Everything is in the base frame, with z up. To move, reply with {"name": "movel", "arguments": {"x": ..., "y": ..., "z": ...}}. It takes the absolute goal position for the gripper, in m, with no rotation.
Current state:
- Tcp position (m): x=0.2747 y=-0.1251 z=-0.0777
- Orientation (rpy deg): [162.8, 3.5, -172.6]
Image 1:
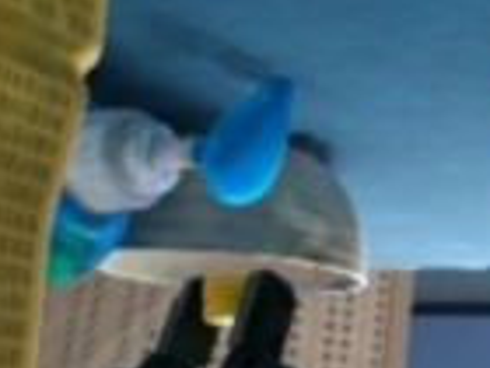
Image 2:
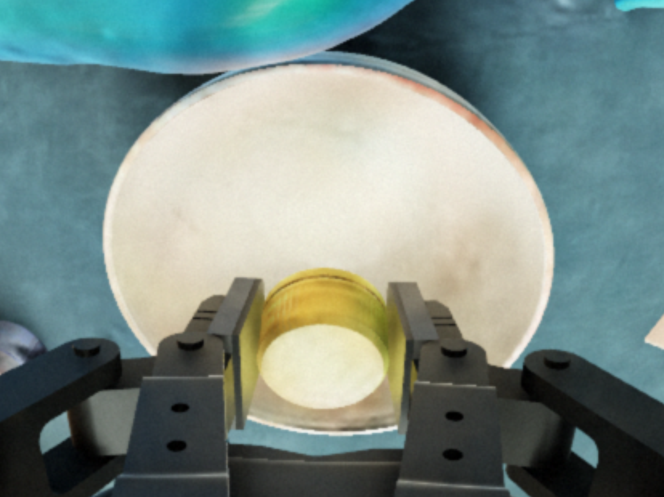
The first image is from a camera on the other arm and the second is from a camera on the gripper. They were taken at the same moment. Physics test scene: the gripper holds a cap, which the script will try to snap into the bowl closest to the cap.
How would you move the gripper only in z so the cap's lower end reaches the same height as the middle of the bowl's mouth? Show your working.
Now at x=0.2747 y=-0.1251 z=-0.0777
Move by x=0.0000 y=0.0000 z=-0.0014
x: 0.2747 + 0.0000 = 0.2747
y: -0.1251 + 0.0000 = -0.1251
z: -0.0777 - 0.0014 = -0.0791
So: {"name": "movel", "arguments": {"x": 0.2747, "y": -0.1251, "z": -0.0791}}
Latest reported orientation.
[162.8, 3.5, -172.6]
